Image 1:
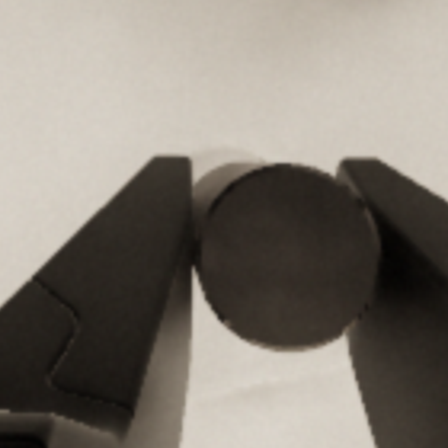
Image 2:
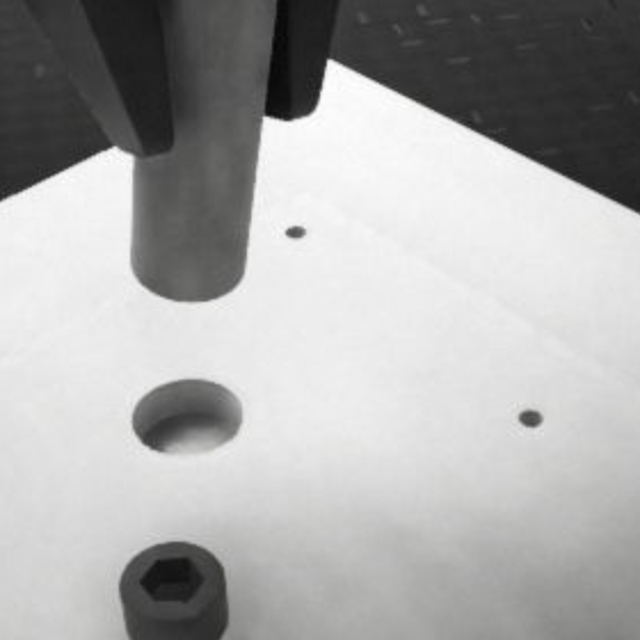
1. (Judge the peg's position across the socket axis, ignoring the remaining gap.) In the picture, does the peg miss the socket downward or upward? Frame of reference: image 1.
It misses upward in the picture.
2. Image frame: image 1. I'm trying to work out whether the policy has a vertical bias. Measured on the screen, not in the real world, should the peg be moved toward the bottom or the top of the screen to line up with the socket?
Bottom
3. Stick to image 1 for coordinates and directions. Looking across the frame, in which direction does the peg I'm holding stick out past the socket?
To the left.
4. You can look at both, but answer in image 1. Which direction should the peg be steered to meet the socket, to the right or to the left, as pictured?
It should be steered to the right.
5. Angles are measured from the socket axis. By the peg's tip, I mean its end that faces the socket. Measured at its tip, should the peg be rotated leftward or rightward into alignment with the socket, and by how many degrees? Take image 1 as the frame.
Leftward, 4°
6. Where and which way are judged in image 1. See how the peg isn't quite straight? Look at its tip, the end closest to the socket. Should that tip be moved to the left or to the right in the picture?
Left
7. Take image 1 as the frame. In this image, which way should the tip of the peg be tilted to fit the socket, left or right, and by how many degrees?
Left, 4 degrees
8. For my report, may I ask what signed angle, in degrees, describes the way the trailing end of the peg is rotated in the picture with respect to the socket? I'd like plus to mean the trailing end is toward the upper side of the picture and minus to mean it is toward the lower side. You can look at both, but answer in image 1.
+9°
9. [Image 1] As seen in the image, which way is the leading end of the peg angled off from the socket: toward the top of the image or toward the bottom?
bottom
